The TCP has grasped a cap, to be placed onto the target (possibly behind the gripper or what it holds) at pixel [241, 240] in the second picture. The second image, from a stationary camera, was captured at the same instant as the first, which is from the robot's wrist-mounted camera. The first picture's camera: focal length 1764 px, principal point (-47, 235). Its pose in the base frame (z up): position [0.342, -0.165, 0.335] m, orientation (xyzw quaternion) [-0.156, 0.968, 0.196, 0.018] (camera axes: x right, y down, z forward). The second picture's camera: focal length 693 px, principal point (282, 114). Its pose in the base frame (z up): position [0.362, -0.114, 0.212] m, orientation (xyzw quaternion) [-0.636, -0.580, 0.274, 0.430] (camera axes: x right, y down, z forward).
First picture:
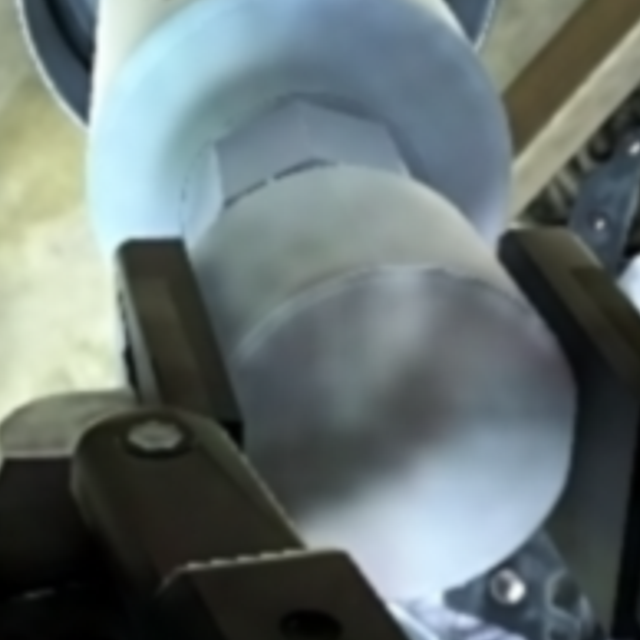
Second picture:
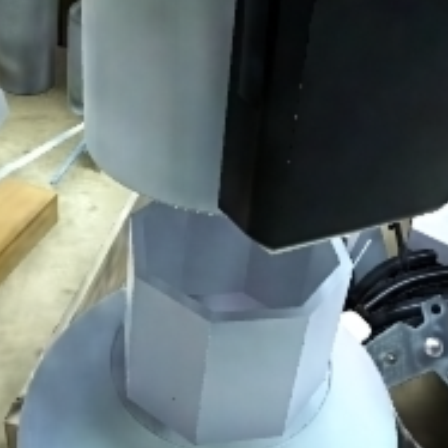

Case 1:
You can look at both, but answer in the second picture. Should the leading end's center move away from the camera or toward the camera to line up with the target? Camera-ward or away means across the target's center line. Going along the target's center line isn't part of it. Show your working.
The second picture: leading end at (243, 135), target at (241, 240)
The first picture: leading end at (331, 320), target at (320, 277)
Let g be the gap along the axis, d the offset away from the second picture's camera, and s the offset to the right in the second picture
s ≈ -1.5 mm
In the second picture it looks 10.8 mm out along the axis: 0.77 g + 0.63 d + 0.01 s = 10.8
In the first picture it looks 0.1 mm across the axis (right is positive): 0.69 d - 0.72 s = 0.1
Solving: g = 15.2 mm, d = -1.4 mm
=> Away
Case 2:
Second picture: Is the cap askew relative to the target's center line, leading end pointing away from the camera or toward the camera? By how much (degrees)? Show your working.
If it were straight, the cap would be seen about 59° from end-on
It's seen about 64° from end-on
Its rear end leans 64 - 59 = 5° away from the camera, so its leading end points toward the camera
=> 5° toward
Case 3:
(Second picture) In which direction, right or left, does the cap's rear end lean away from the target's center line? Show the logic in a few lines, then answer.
Leading end at (243, 135)
10 mm back along its center line: (250, 46)
If it were straight, that would be at (256, 49)
The difference has a component of 5.7 px left
At about 10.1 px/mm, that's 5.7 / 10.1 = 0.6 mm
Its rear end leans asin(0.6 / 10) = 3° that way, so its leading end points right
=> Left
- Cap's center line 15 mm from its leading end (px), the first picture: (364, 389)
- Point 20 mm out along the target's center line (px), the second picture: (264, 91)
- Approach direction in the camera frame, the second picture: [-0.15, 0.86, 0.48]
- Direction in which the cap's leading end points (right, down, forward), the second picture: [-0.10, 0.91, 0.41]
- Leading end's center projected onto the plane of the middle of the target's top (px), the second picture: (227, 246)
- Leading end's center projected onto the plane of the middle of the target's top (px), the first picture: (316, 260)
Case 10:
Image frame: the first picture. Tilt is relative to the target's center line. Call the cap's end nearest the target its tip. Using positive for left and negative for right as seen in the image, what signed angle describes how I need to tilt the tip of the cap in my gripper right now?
-6°
